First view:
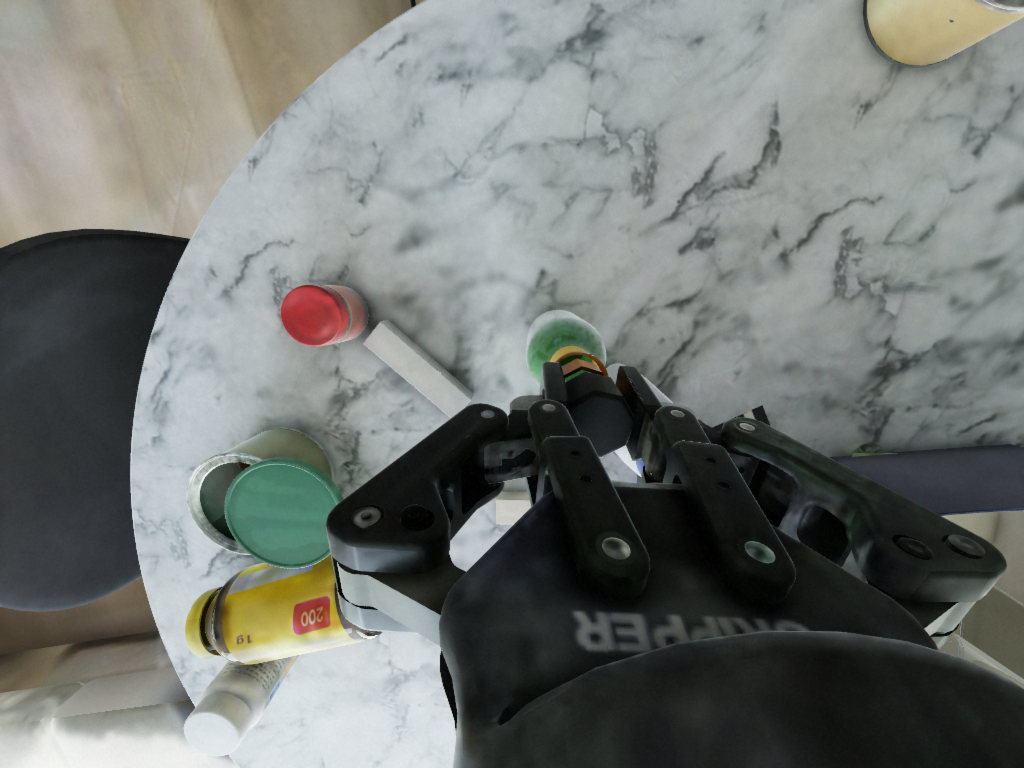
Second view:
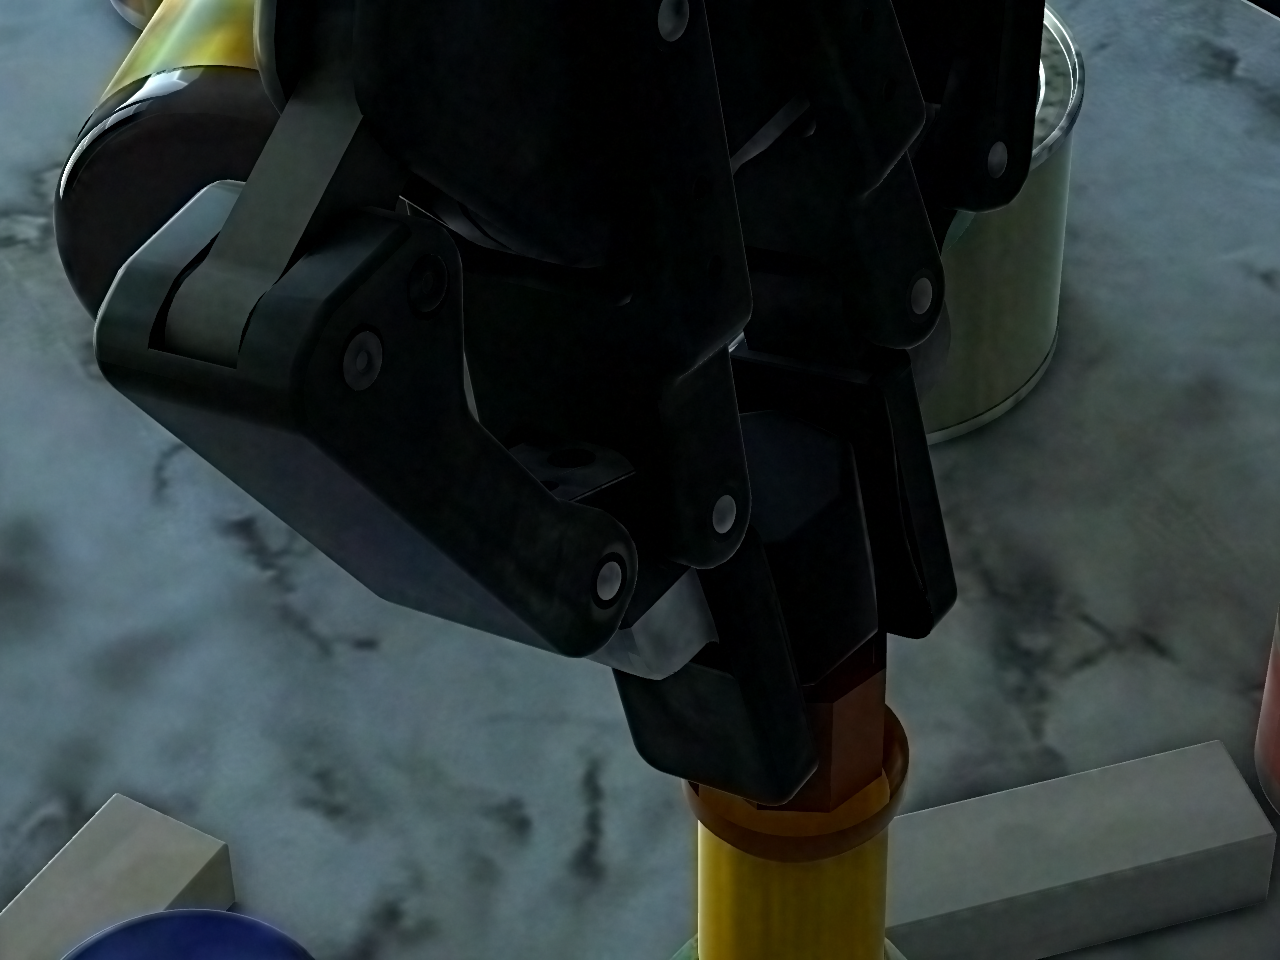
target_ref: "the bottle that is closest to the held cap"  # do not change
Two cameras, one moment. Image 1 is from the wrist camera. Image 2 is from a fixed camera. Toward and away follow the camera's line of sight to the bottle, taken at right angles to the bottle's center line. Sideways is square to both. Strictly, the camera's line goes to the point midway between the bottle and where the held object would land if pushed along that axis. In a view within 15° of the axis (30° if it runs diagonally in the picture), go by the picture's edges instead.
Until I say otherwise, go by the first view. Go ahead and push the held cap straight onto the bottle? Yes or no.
No. Swing the held cap's rear end 9.0° towards the camera, pivoting on its leading end. Move the held cap 3.3 mm towards the camera. Then slide it straight on.

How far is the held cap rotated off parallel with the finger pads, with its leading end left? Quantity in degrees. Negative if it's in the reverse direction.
0.5
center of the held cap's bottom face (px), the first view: [587, 401]
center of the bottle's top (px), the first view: [583, 392]
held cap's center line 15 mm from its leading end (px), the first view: [594, 418]
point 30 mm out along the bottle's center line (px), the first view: [594, 415]
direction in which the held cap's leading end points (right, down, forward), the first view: [-0.01, -0.37, 0.93]
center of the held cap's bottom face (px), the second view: [768, 621]
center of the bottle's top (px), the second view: [797, 638]
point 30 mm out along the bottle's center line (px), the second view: [800, 442]
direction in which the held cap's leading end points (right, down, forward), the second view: [0.17, 0.75, 0.64]
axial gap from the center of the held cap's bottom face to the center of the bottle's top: 2.4 mm
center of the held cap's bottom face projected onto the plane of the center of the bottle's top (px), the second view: [768, 635]
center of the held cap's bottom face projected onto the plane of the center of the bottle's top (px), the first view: [586, 400]
